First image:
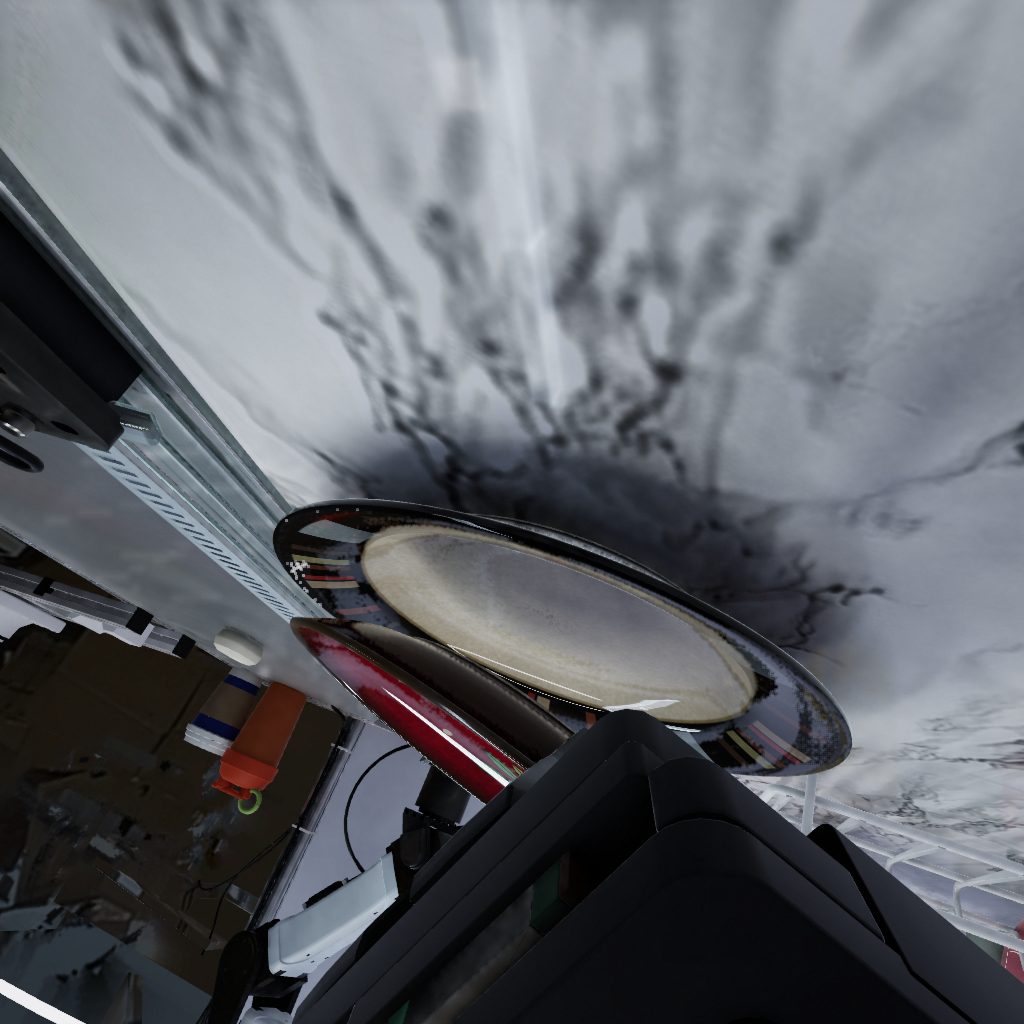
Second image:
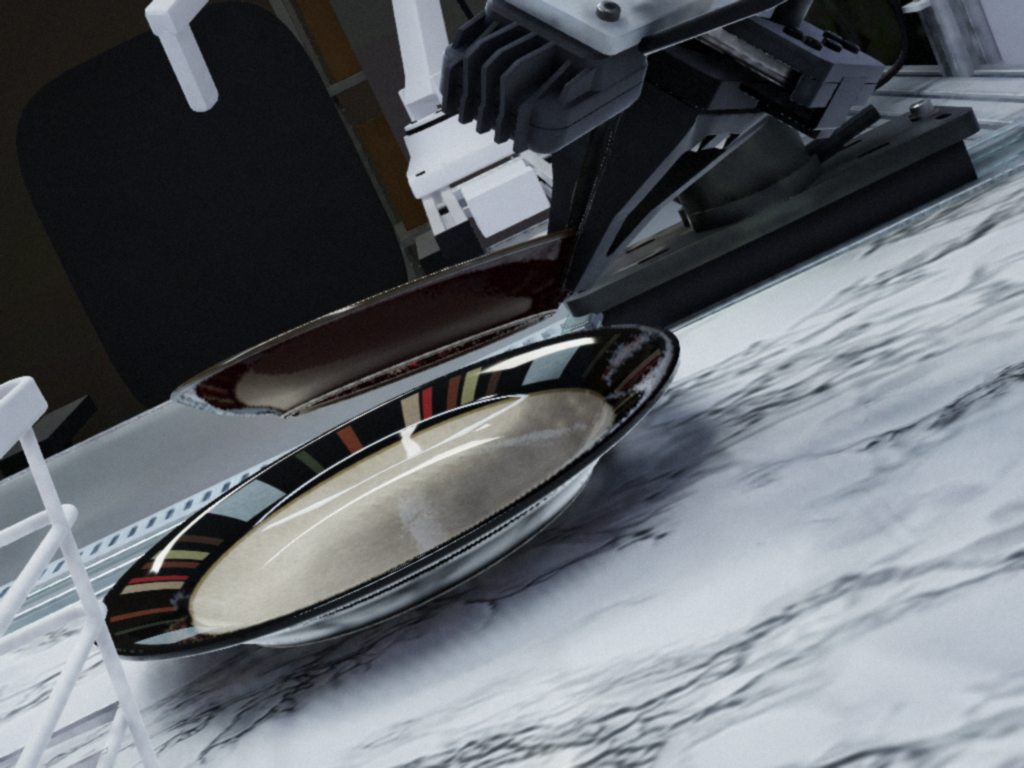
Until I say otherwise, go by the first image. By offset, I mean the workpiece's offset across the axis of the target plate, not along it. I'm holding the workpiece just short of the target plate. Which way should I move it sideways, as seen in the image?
Left.

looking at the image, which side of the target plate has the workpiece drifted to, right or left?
right

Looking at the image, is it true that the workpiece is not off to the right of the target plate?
No

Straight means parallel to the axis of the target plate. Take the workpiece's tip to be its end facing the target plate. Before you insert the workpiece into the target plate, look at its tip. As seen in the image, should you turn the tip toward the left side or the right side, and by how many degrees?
The left side, 14 degrees

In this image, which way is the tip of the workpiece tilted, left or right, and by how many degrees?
Right, 14 degrees

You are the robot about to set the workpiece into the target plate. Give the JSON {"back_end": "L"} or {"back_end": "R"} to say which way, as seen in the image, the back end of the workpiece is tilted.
{"back_end": "L"}

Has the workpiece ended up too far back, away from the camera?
No
